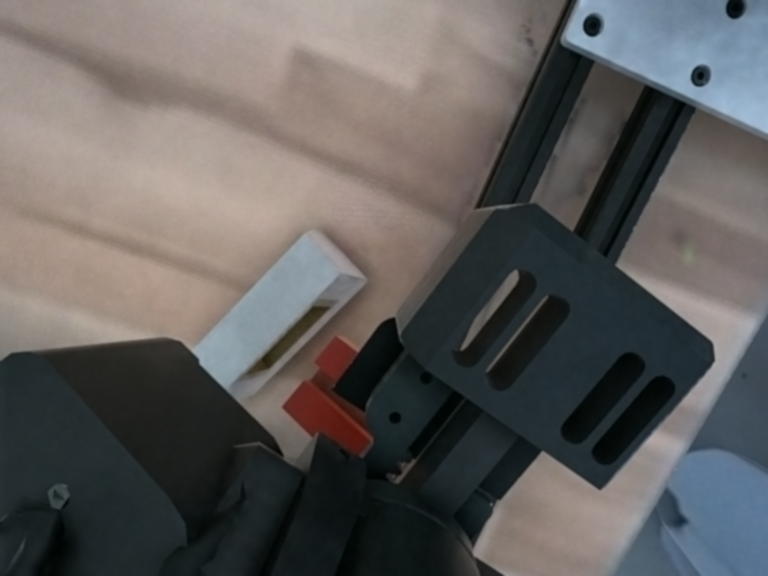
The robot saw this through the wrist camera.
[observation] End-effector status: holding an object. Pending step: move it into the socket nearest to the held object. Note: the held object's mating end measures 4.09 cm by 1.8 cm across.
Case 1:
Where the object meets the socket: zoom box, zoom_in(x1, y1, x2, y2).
zoom_in(220, 220, 450, 450)
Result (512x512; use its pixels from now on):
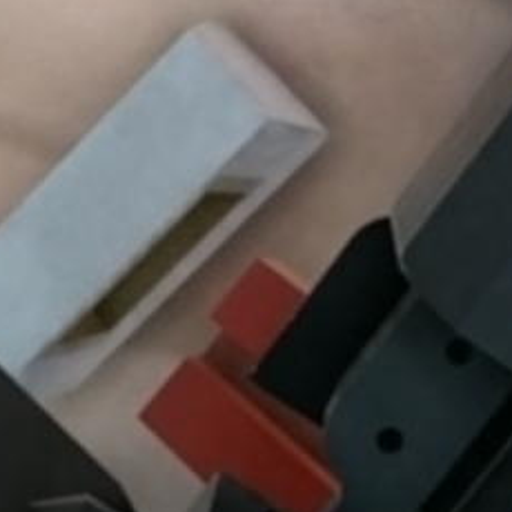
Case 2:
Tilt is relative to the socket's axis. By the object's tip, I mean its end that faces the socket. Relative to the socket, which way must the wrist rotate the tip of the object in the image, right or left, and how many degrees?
Right, 8 degrees
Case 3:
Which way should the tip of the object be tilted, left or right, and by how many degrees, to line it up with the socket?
Right, 8 degrees
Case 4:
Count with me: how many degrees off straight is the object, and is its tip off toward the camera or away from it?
4 degrees, away from the camera.
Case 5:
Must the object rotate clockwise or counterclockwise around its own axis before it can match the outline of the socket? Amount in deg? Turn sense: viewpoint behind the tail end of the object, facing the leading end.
8° counterclockwise
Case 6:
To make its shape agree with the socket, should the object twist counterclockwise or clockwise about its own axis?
counterclockwise
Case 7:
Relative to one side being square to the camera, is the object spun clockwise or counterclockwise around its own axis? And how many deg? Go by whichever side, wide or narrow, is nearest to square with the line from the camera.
13° counterclockwise
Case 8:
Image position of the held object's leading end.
(209, 333)
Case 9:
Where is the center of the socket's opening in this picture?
(154, 266)
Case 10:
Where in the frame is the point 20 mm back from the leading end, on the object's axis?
(280, 395)
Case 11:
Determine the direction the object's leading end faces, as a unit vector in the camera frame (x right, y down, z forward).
[-0.77, -0.60, 0.23]
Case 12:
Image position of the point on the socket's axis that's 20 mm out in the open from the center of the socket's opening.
(214, 337)
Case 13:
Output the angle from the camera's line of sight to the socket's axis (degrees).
75
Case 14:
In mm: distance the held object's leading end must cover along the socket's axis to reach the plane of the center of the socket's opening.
18.4 mm
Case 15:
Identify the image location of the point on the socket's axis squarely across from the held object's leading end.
(209, 332)
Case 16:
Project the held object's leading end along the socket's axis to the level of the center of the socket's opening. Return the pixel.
(154, 267)
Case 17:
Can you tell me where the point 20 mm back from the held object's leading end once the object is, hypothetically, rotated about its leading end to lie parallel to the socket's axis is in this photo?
(271, 406)
